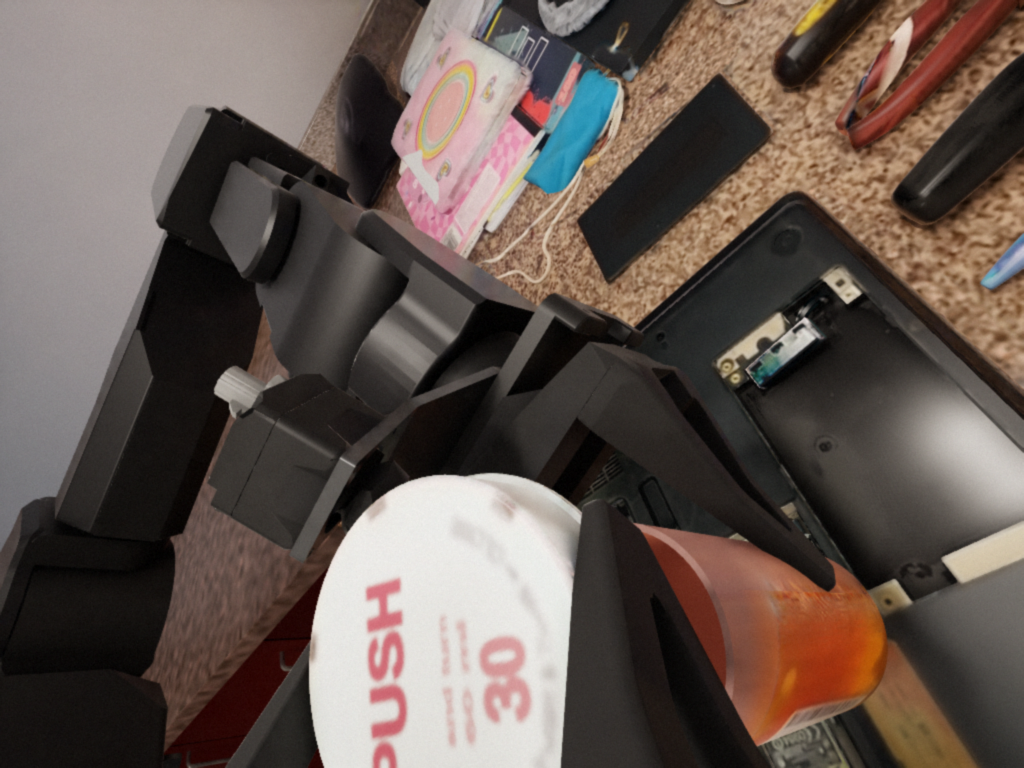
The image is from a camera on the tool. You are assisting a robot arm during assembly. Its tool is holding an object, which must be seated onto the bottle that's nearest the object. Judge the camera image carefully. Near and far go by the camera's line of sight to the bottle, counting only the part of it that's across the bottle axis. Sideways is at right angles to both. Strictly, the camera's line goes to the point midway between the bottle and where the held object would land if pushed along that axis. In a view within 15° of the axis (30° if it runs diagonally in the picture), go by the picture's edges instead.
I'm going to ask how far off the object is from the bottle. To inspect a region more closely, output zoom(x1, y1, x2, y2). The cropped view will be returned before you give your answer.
zoom(200, 158, 810, 768)
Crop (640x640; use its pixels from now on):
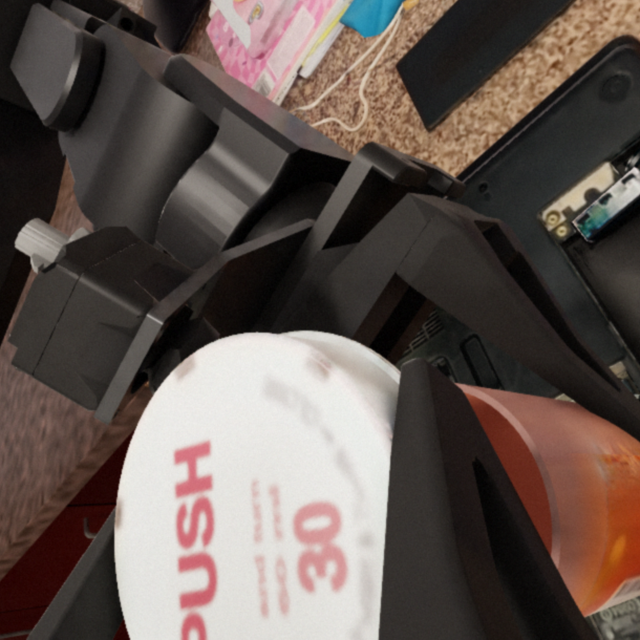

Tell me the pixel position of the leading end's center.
x=297, y=514

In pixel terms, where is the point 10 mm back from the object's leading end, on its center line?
x=256, y=524

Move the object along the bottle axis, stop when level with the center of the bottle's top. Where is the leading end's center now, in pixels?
x=441, y=504

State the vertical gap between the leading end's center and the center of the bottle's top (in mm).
38

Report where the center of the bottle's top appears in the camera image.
x=443, y=506

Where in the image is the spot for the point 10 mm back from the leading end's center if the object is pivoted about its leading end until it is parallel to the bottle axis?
x=246, y=517

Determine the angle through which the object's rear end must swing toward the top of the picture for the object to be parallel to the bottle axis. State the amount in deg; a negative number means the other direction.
5.8

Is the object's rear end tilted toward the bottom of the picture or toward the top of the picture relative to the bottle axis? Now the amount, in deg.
5.8° down

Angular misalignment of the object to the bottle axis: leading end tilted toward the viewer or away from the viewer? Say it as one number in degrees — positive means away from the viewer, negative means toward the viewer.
12.6
